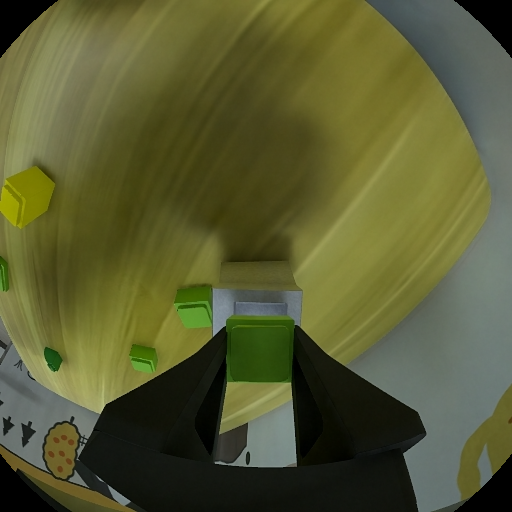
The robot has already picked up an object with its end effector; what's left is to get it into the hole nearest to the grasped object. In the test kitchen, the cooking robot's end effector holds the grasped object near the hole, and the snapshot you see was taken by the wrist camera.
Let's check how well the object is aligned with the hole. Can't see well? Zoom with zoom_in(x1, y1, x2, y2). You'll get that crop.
zoom_in(210, 270, 330, 390)
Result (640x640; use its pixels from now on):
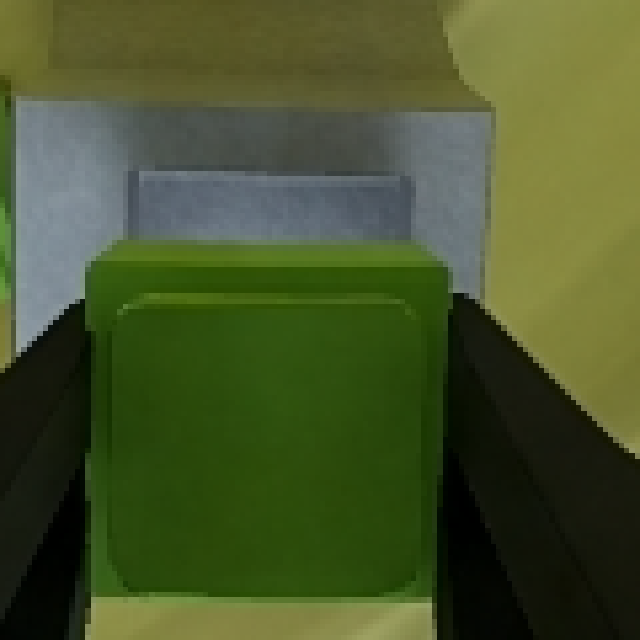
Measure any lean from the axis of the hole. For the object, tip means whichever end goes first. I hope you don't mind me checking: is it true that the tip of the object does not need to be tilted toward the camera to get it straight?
No
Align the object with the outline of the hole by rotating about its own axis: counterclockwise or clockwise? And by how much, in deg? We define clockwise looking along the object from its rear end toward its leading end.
Clockwise, 1.2 degrees
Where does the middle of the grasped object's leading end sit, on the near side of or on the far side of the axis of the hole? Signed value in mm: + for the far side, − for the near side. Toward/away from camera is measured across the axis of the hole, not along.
2.0
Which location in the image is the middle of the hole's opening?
[266, 310]
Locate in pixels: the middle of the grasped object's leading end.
[266, 393]
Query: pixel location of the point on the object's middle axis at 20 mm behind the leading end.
[266, 444]
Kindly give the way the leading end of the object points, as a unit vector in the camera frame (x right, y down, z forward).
[0.02, 0.16, 0.99]
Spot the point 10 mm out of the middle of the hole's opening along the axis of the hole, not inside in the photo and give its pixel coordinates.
[266, 339]
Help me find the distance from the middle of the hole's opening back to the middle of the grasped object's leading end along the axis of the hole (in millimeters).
21.1 mm
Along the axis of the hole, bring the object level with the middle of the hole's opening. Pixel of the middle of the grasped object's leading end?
[266, 325]
